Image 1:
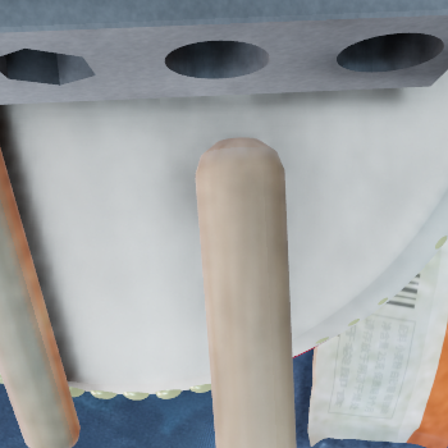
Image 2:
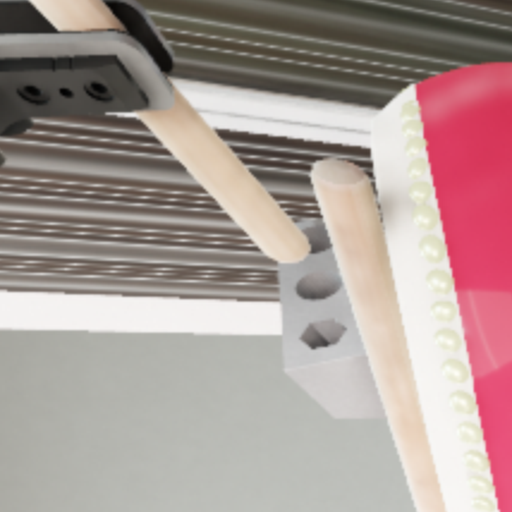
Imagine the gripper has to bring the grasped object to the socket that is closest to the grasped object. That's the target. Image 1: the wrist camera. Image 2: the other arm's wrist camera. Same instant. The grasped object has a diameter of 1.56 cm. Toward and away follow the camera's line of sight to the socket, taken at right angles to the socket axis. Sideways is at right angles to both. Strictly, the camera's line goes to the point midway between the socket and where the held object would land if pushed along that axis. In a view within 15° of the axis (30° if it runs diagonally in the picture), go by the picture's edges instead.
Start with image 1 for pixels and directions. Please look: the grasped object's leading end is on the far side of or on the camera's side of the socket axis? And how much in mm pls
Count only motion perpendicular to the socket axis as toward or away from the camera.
0 mm
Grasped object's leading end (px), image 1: [238, 142]
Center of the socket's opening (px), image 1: [217, 61]
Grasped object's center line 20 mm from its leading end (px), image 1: [245, 262]
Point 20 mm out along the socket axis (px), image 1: [224, 188]
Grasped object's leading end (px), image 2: [295, 255]
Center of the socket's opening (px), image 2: [319, 285]
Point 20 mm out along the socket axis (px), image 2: [282, 245]
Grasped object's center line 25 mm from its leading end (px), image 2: [246, 201]
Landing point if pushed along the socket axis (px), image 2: [318, 280]
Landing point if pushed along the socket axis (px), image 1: [234, 60]
